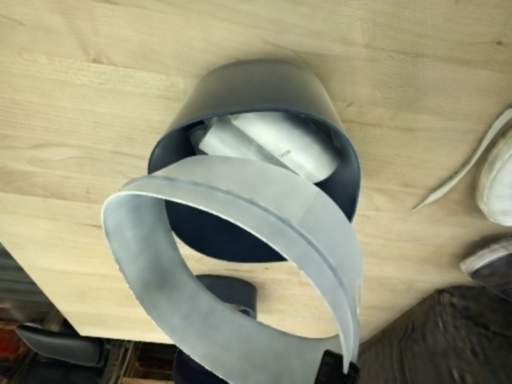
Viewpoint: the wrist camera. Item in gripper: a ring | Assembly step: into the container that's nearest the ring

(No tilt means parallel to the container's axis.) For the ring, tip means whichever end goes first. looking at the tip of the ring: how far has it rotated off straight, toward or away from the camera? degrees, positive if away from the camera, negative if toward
+7.0°

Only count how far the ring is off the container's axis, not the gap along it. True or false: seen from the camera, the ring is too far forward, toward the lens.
False

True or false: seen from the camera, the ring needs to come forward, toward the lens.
True

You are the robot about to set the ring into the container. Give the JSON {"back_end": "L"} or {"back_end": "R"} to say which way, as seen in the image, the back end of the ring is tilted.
{"back_end": "L"}

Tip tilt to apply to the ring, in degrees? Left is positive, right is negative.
+26.9°

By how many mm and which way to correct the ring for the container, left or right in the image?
2.1 mm right

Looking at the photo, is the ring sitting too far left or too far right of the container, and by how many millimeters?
Too far left, 2.1 mm

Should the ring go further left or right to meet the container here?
right
